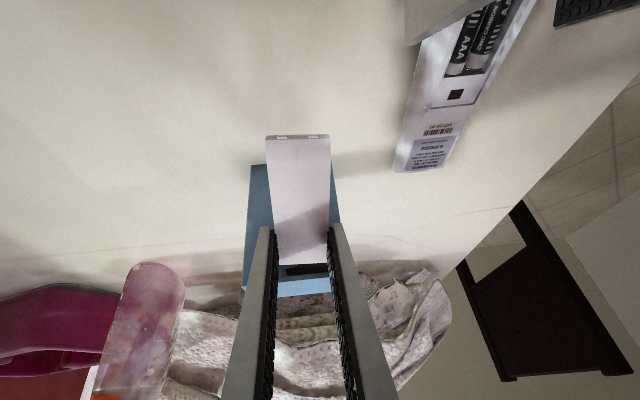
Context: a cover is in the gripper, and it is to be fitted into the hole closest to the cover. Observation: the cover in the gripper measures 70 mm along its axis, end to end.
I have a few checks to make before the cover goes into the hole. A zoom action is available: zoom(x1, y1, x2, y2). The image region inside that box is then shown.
zoom(210, 120, 420, 330)
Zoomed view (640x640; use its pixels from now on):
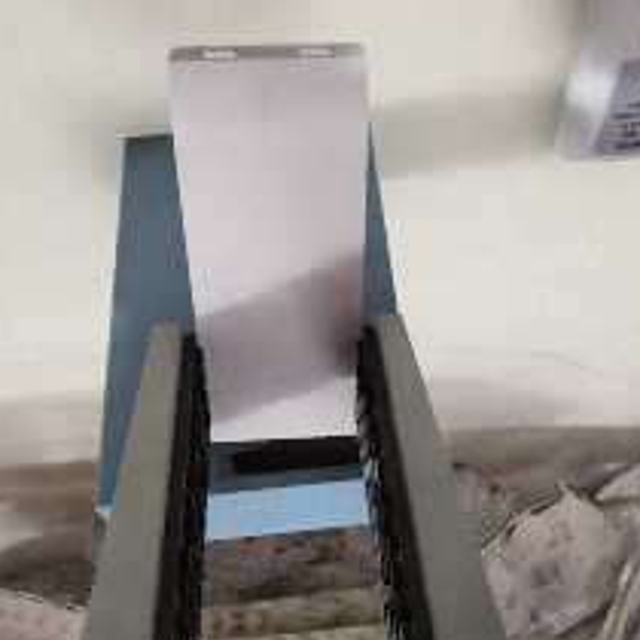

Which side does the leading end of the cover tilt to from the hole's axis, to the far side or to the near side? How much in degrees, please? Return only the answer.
19° to the near side

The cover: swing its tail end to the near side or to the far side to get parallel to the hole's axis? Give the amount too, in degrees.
19° to the near side

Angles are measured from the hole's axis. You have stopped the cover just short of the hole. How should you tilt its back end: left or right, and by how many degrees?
Left, 9°

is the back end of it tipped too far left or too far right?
right

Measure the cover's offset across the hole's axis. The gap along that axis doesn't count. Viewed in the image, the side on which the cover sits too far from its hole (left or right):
Left

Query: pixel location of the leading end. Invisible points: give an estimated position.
x=284, y=434

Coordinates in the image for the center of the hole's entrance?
x=304, y=452

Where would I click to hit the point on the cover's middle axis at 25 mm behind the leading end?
x=279, y=324

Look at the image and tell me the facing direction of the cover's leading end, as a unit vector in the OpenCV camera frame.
[-0.01, 0.82, 0.57]

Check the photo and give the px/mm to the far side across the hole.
5.2

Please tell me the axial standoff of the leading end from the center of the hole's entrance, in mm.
9

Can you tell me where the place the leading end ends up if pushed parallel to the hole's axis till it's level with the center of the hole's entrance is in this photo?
x=289, y=453

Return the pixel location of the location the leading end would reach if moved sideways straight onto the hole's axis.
x=299, y=433

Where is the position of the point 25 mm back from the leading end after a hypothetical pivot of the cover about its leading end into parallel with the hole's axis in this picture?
x=265, y=369
